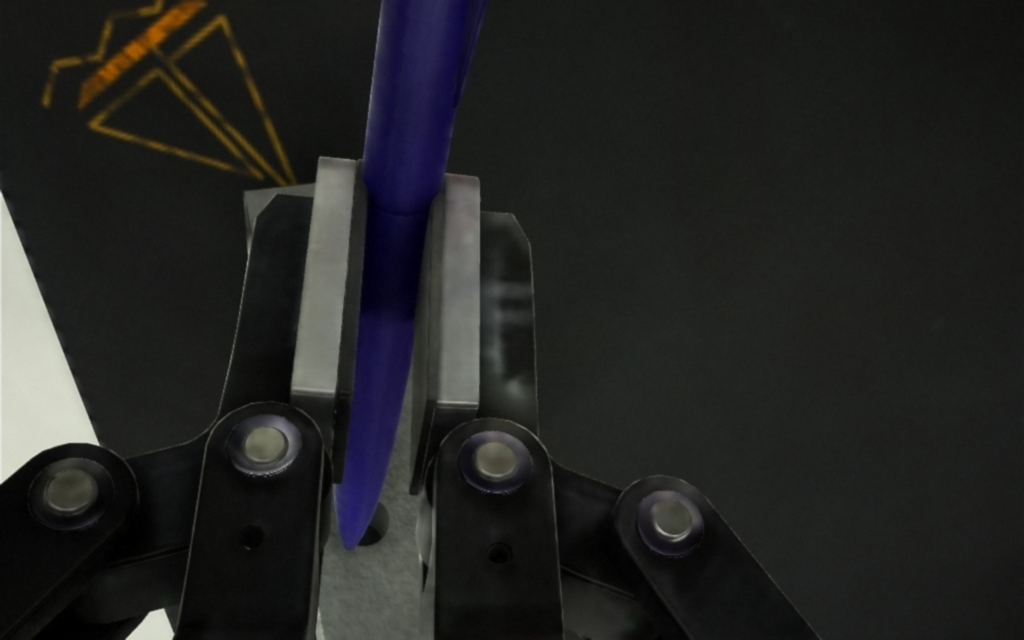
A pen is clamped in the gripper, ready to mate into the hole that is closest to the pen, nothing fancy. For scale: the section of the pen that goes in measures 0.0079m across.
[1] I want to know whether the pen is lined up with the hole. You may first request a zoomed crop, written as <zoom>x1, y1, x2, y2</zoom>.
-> <zoom>260, 450, 450, 640</zoom>
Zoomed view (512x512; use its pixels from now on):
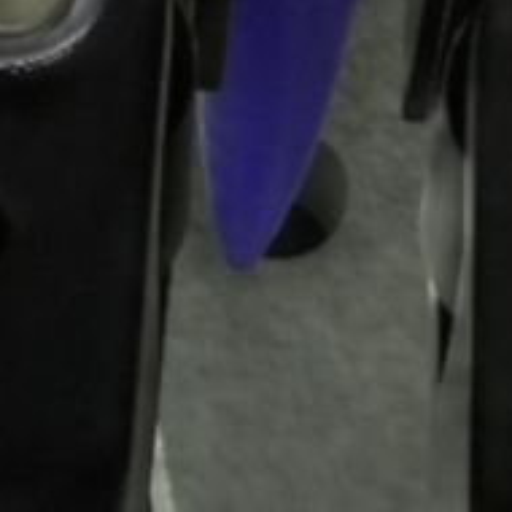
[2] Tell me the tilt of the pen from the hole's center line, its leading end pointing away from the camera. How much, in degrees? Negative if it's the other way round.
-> -14
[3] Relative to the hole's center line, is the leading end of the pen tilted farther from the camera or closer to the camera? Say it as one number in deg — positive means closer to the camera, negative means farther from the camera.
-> +14
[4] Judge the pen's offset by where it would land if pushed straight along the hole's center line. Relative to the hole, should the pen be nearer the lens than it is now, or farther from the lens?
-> Farther
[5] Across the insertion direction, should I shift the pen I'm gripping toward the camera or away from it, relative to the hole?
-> I should shift it away from the camera.
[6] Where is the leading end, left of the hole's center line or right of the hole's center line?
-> Left
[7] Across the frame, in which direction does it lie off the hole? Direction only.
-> left
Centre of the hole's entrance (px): (279, 191)
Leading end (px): (241, 255)
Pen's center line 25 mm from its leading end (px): (271, 49)
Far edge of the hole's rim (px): (289, 125)
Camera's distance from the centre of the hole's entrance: 21.1 cm
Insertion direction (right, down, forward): [-0.17, 0.47, 0.87]
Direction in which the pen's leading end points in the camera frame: [-0.18, 0.67, 0.72]
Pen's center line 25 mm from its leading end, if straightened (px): (258, 139)
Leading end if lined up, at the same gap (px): (281, 178)
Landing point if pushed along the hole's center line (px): (239, 267)
